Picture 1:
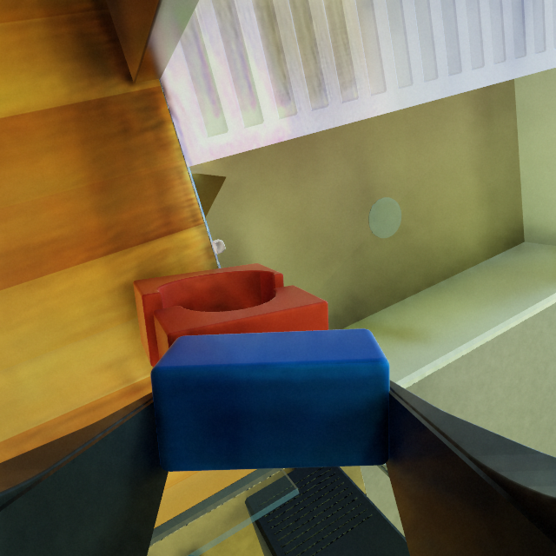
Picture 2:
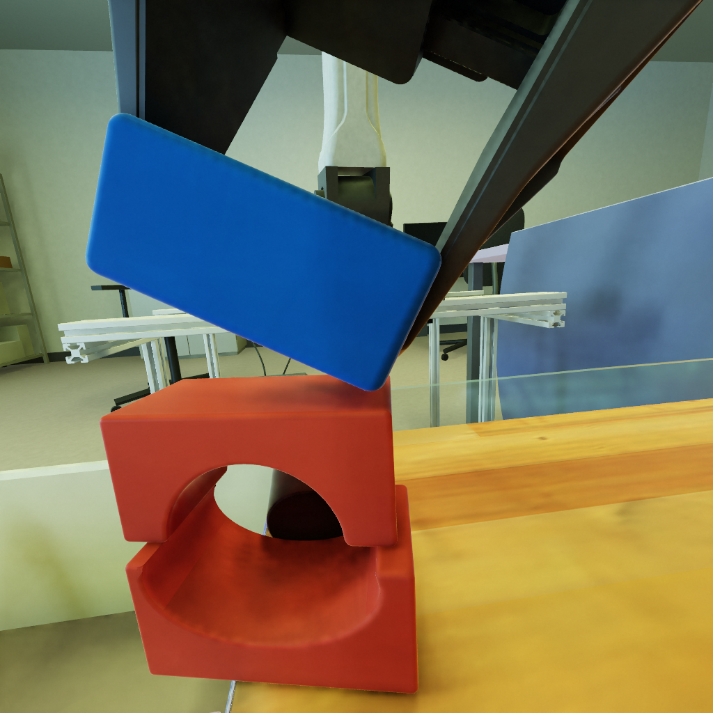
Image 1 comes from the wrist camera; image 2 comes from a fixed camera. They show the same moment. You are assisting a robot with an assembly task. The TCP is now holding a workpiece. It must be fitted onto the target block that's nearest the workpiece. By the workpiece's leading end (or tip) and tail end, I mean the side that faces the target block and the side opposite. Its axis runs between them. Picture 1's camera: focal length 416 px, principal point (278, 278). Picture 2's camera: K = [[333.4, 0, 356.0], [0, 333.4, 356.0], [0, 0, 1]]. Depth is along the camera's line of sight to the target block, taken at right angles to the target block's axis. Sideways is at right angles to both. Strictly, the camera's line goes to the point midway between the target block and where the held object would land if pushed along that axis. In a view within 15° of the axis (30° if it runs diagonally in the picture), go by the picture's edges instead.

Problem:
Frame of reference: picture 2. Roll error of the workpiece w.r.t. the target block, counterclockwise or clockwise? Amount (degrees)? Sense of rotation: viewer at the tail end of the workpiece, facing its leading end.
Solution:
1° clockwise
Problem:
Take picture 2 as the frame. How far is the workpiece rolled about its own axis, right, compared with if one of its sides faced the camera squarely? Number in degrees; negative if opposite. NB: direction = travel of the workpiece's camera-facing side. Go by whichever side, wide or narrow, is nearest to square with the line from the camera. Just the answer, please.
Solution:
-18
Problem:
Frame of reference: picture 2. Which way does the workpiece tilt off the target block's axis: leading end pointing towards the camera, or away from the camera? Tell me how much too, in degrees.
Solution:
14° away
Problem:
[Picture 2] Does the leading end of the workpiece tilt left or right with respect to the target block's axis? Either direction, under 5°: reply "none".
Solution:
Left
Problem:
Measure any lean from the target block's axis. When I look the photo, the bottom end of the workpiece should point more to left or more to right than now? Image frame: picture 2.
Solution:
right
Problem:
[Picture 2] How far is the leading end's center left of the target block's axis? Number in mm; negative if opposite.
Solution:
-1
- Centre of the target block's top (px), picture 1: (258, 355)
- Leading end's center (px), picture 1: (275, 374)
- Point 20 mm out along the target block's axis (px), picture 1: (282, 378)
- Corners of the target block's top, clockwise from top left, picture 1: (166, 333), (329, 300), (331, 373), (177, 417)
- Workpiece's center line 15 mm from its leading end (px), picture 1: (273, 395)
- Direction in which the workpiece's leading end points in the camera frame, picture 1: [0.02, -0.18, 0.98]
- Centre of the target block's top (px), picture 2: (263, 390)
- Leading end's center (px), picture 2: (258, 321)
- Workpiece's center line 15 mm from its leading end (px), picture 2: (279, 258)
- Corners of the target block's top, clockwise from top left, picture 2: (93, 417), (181, 377), (390, 371), (392, 412)
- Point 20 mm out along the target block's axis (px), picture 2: (254, 306)
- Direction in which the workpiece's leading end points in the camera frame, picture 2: [-0.38, 0.88, 0.29]
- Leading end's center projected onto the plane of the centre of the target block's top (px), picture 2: (266, 391)
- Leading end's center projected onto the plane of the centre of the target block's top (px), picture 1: (256, 355)
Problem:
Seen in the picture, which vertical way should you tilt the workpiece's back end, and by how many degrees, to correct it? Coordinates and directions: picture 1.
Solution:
Up, 18°
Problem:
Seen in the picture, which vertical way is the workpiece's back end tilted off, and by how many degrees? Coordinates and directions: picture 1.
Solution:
Down, 18°
